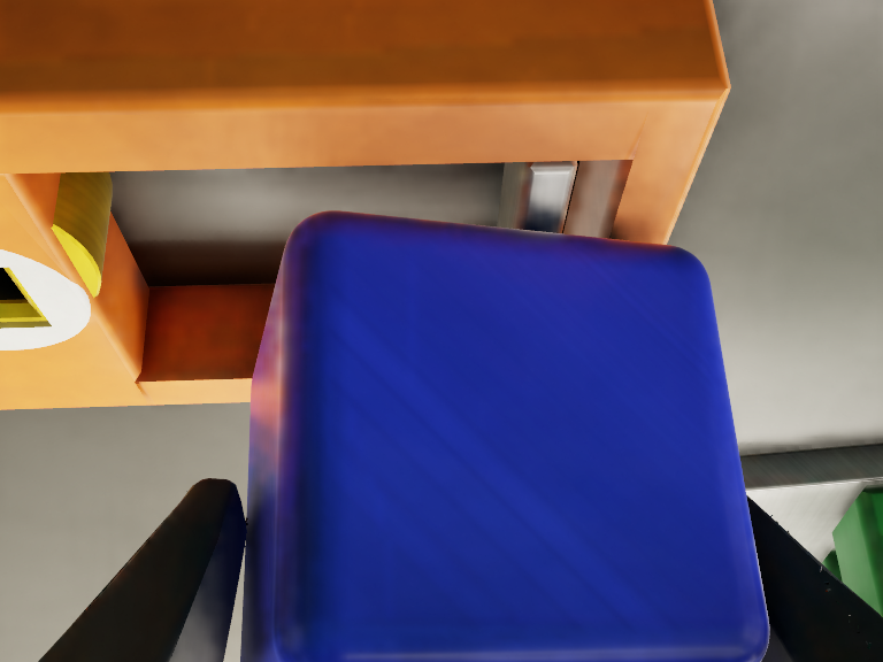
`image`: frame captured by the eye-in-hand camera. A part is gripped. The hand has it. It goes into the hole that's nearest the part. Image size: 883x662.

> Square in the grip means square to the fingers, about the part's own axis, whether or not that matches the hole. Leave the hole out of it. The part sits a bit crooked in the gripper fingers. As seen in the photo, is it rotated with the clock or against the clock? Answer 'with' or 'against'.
with
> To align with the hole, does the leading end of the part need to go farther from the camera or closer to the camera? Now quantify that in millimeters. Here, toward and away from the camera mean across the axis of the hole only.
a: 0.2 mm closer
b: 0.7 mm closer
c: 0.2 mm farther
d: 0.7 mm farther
d
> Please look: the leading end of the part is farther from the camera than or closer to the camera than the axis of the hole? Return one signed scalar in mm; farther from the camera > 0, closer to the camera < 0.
-0.7
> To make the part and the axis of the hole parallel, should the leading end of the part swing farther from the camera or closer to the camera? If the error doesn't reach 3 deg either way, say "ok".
ok
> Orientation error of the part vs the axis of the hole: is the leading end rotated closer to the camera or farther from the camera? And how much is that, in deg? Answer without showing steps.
2 deg closer
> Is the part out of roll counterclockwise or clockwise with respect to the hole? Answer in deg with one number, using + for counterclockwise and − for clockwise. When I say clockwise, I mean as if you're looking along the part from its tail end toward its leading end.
-14
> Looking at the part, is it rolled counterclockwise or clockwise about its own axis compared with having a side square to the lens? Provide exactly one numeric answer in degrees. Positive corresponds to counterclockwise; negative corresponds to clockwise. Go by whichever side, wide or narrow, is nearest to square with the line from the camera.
-17
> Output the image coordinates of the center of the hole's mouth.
(340, 290)
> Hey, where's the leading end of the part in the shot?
(458, 305)
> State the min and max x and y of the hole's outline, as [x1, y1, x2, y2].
[9, 162, 628, 380]
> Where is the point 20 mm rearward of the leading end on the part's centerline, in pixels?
(468, 485)
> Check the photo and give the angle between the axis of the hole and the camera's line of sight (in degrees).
61
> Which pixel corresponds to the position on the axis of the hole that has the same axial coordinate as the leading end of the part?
(340, 311)
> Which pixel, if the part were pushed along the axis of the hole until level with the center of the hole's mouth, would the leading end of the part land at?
(457, 284)
